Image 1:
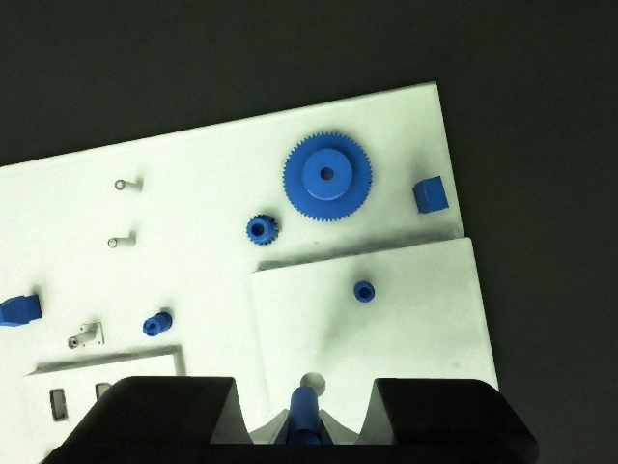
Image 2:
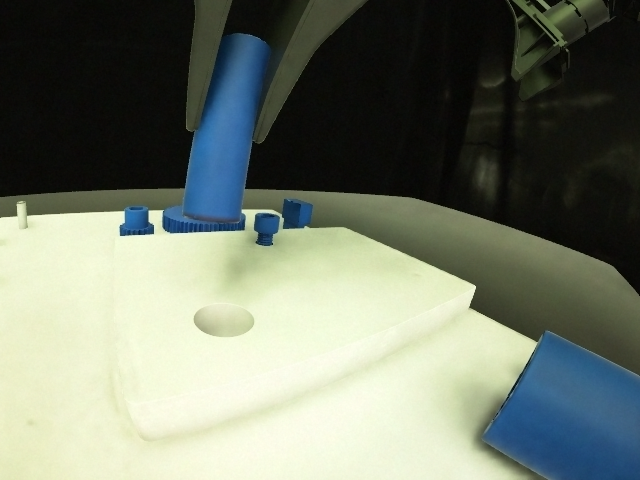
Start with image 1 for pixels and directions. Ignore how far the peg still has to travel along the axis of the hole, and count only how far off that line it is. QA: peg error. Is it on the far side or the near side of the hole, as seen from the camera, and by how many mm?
Near side, 4.9 mm
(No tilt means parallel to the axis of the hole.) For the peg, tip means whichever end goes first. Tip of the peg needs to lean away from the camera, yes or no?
No
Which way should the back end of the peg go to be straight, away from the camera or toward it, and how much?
Away from the camera, 9 degrees.
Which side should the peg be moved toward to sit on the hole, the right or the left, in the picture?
right
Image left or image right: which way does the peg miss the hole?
Image left
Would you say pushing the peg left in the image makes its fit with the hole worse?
Yes
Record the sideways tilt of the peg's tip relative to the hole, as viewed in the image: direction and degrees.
Left, 3°
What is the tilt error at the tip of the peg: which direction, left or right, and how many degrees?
Left, 3°
